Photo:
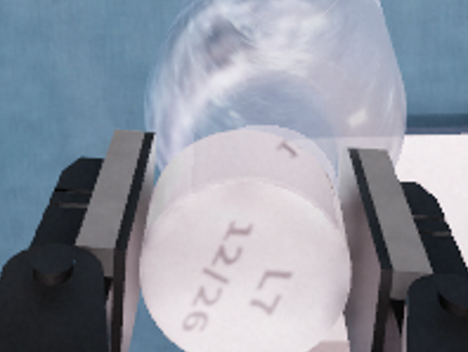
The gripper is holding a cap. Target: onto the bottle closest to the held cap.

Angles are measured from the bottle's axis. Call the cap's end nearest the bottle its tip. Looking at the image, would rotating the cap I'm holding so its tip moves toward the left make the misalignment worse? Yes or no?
Yes
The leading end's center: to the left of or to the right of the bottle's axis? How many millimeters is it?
left, 3.0 mm
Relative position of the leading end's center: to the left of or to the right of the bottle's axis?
left
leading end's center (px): (244, 219)
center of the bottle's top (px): (265, 192)
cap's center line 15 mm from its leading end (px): (244, 271)
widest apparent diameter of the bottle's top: 146 px
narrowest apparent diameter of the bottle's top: 131 px
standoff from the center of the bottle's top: 10.7 mm
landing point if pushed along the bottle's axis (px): (249, 187)
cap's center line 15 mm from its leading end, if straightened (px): (236, 271)
